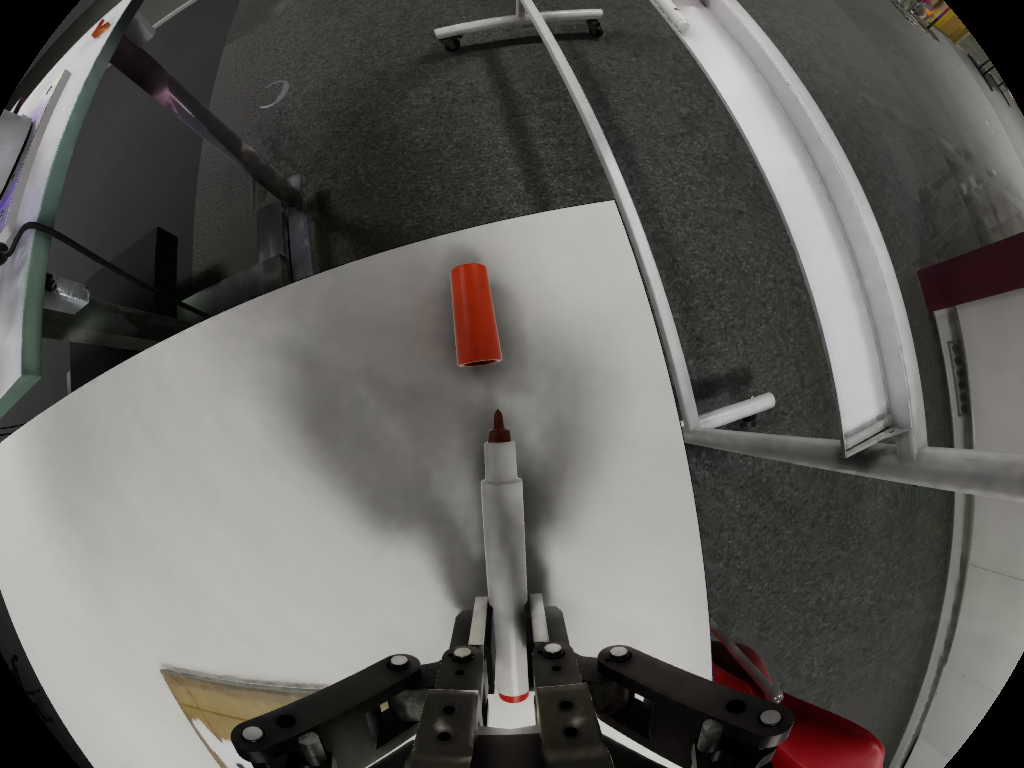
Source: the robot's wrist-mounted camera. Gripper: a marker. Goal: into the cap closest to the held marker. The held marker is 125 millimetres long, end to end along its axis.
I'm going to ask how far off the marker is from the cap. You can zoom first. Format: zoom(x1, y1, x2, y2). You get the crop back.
zoom(410, 310, 600, 500)
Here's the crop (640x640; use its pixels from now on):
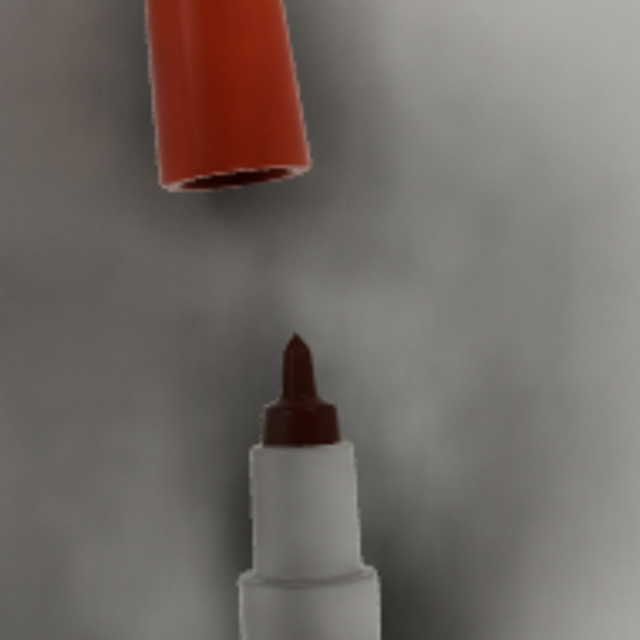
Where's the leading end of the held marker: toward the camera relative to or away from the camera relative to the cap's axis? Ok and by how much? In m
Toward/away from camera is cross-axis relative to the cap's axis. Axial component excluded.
Unclear from this view: somewhere between 0.0030 m toward and 0.0100 m away. A closer look or another angle would help.
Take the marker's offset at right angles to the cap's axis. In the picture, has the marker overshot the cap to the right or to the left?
It has overshot to the right.
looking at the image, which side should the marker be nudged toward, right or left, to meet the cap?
left
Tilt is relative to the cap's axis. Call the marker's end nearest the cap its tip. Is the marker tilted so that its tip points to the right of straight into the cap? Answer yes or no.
yes
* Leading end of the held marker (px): (296, 331)
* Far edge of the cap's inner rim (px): (237, 185)
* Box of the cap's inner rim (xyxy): [181, 169, 291, 189]
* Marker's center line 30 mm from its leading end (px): (309, 608)
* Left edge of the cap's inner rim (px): (180, 187)
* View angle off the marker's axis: 90°
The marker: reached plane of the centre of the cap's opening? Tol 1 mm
No
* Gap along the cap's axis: 0.0170 m
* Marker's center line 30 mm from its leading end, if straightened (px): (334, 605)
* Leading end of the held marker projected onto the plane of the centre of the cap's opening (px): (274, 173)
